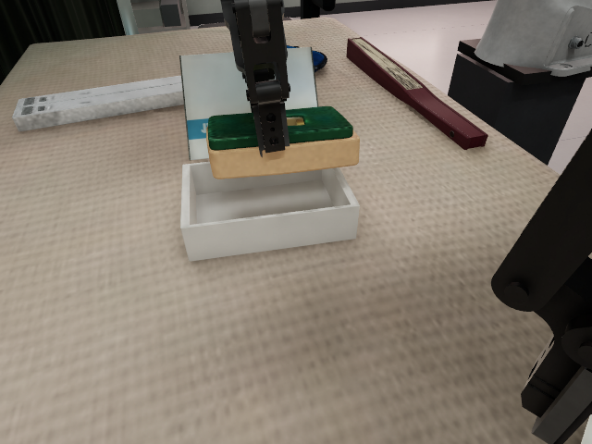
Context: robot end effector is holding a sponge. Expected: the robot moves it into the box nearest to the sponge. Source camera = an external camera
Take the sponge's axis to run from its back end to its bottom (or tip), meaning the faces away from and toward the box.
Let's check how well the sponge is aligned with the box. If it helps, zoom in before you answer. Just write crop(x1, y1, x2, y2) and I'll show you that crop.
crop(120, 10, 470, 360)
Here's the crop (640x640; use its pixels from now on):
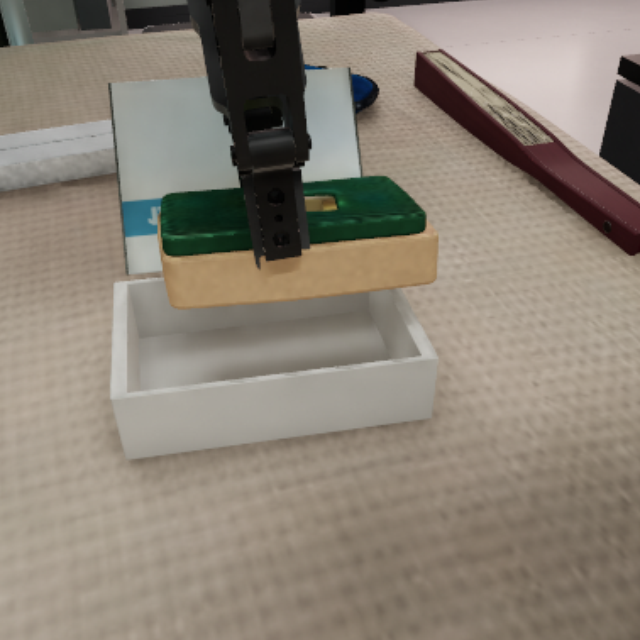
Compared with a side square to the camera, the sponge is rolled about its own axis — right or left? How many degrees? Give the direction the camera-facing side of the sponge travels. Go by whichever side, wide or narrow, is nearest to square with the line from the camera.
Right, 6 deg
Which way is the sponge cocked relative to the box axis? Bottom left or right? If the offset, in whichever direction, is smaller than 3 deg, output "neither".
neither
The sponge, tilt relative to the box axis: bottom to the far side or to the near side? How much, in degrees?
Near side, 9 deg
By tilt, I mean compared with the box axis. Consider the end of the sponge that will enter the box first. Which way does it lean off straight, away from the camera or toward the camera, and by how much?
Toward the camera, 9°
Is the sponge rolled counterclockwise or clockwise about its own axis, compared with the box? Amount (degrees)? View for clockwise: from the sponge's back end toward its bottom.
Clockwise, 1 deg
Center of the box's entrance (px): [265, 316]
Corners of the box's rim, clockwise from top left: [129, 281], [374, 256], [422, 355], [125, 392]
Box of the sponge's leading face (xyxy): [161, 232, 441, 315]
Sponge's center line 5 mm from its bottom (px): [292, 258]
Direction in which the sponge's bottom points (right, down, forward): [0.04, 0.86, 0.51]
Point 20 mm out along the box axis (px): [262, 278]
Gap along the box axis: 21 mm
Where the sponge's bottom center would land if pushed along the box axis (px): [295, 309]
